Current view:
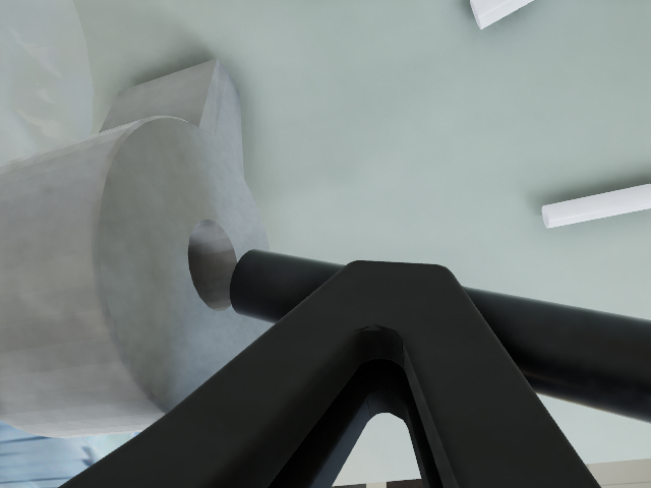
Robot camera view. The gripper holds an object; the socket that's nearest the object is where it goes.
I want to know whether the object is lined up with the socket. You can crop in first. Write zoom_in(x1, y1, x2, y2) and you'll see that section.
zoom_in(100, 200, 340, 440)
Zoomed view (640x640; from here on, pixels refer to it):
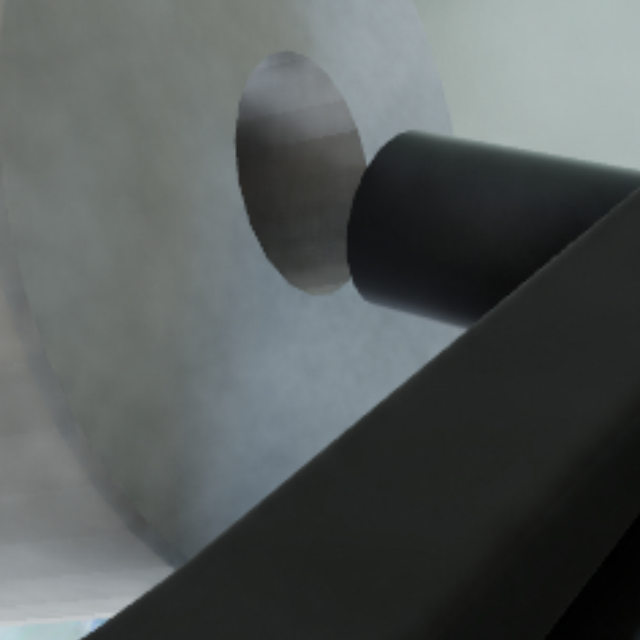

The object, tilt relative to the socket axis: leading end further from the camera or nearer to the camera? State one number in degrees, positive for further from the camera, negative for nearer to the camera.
10

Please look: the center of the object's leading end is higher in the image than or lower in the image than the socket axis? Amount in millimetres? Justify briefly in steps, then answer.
Leading end at [403, 218], socket at [309, 171]
Gap along the axis ≈ 6.9 mm
Pushed straight in, it lands at [307, 235]
Its miss has a component of 62.2 px toward the bottom of the picture
Scale that way ≈ 15.33 px/mm
Offset = 62.2 / 15.33 = 4.1 mm
=> lower, 4.1 mm

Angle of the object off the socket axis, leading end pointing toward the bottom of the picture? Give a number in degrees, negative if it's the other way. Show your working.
Leading end at [403, 218]
10 mm back along its center line: [543, 249]
If it were straight, that would be at [552, 192]
The difference has a component of 53.3 px toward the bottom of the picture
At about 16.75 px/mm, that's 53.3 / 16.75 = 3.2 mm
Its rear end leans asin(3.2 / 10) = 19° that way, so its leading end points toward the top of the picture
=> -19
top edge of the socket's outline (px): [288, 50]
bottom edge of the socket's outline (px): [331, 294]
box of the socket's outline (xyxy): [234, 51, 370, 295]
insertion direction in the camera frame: [-0.95, 0.18, 0.25]
